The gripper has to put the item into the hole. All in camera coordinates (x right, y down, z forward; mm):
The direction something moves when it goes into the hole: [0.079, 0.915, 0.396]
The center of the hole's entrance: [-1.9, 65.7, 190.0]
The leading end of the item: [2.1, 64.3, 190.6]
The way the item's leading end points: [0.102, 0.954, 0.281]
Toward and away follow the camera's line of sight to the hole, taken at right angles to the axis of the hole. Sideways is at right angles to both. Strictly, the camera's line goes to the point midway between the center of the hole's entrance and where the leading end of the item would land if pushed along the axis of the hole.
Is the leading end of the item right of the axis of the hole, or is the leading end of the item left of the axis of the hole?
right
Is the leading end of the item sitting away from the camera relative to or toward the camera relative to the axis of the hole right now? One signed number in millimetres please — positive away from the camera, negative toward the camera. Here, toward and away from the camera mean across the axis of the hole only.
1
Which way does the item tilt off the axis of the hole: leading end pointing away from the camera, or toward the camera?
toward
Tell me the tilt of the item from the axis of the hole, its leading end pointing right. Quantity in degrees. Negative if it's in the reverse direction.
1
